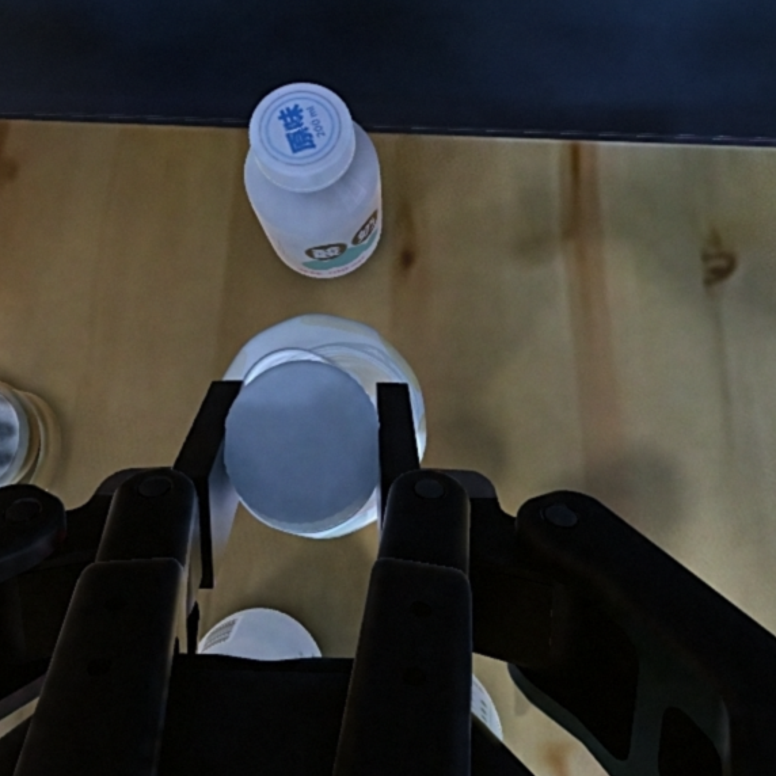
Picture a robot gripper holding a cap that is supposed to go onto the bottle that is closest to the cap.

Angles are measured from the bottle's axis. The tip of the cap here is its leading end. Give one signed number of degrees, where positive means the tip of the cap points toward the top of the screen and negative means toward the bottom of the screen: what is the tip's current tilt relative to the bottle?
-9
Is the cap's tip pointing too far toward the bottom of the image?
Yes
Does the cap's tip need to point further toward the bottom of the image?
No
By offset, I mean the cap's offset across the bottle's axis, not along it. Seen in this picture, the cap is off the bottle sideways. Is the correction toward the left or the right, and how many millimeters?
Toward the left, 5.9 mm
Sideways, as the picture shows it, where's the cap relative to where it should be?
Too far right
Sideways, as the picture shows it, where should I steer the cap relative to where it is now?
Further left
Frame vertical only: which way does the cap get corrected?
Toward the top
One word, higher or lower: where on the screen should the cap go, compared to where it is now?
higher
